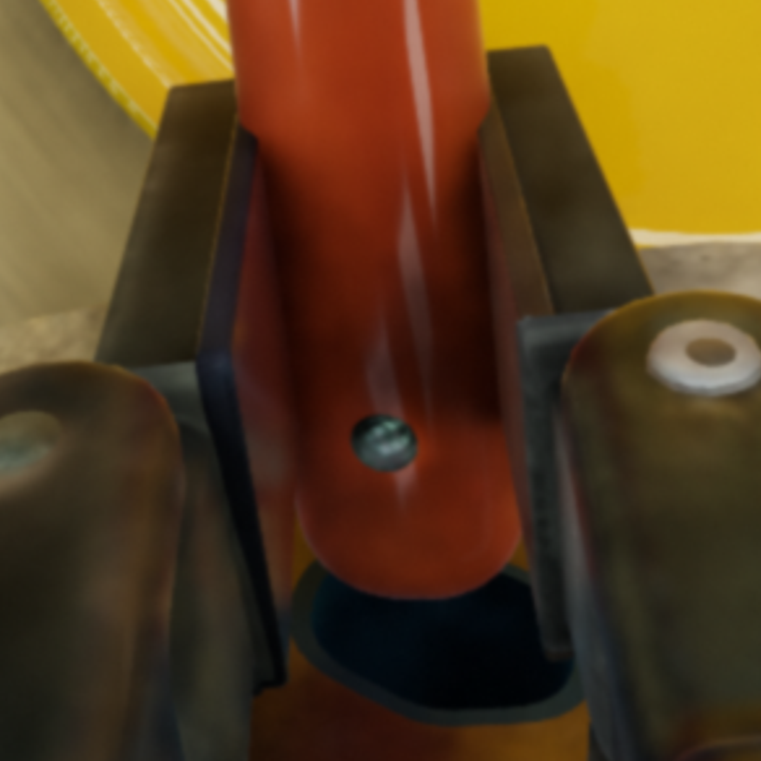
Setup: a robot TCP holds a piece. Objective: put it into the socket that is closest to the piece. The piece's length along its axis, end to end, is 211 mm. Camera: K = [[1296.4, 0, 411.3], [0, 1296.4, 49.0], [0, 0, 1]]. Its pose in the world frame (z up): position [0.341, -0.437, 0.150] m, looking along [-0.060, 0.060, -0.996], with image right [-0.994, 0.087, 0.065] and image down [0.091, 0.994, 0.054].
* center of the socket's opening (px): (443, 624)
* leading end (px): (422, 576)
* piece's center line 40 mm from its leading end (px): (361, 90)
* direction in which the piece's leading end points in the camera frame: [0.10, 0.94, 0.32]
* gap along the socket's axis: 2.2 mm
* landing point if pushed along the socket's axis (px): (418, 601)
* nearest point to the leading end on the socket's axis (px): (447, 600)
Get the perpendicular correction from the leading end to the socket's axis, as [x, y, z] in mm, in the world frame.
[-1.7, 0.9, 2.3]
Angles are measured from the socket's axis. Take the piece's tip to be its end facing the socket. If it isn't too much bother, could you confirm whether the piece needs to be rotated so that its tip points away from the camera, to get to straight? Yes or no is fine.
No
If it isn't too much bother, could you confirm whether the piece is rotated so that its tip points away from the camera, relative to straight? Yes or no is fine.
Yes
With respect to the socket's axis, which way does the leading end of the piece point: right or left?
right
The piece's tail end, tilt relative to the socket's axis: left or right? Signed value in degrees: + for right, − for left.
-13
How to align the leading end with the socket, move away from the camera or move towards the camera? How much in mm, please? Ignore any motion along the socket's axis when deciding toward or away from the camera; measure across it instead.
towards, 2.0 mm
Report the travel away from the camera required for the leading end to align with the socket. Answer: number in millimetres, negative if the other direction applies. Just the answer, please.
-2.0
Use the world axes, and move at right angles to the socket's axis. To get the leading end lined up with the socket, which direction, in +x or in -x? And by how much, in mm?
-x, 1.7 mm
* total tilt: 13°
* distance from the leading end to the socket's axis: 3.0 mm
